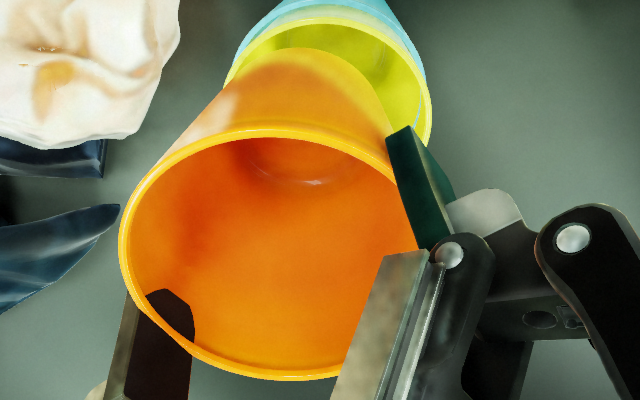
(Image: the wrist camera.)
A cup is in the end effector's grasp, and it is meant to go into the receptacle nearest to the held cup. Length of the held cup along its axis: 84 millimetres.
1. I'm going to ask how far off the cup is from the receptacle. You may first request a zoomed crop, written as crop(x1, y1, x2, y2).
crop(130, 0, 520, 390)
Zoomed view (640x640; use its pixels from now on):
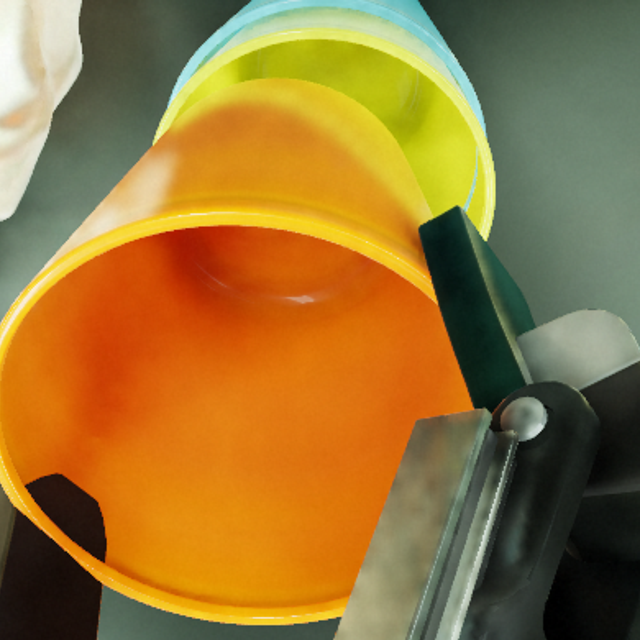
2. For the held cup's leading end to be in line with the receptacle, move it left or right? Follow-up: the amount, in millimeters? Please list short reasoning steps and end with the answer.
Leading end at [282, 198], receptacle at [319, 202]
Gap along the axis ≈ 5.7 mm
Pushed straight in, it lands at [285, 186]
Its miss has a component of 36.9 px left
Scale that way ≈ 4.5 px/mm
Offset = 36.9 / 4.5 = 8.2 mm
Answer: Right, 8.2 mm
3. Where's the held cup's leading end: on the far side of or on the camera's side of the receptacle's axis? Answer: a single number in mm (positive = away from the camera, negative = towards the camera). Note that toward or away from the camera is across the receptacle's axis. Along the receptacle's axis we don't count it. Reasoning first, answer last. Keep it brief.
Leading end at [282, 198], receptacle at [319, 202]
Gap along the axis ≈ 5.7 mm
Pushed straight in, it lands at [285, 186]
Its miss has a component of 9.6 px towards the camera
Scale that way ≈ 4.06 px/mm
Offset = 9.6 / 4.06 = 2.4 mm
Answer: -2.4
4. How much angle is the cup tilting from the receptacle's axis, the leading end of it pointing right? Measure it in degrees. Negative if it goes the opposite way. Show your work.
Leading end at [282, 198]
50 mm back along its center line: [263, 323]
If it were straight, that would be at [256, 325]
The difference has a component of 6.7 px right
At about 5.72 px/mm, that's 6.7 / 5.72 = 1.2 mm
Its rear end leans asin(1.2 / 50) = 1° that way, so its leading end points left
Answer: -1
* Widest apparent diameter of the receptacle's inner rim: 329 px
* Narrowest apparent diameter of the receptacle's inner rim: 297 px
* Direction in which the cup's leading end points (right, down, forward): [0.04, -0.55, 0.84]
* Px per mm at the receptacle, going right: 4.5
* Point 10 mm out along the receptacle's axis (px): [316, 223]
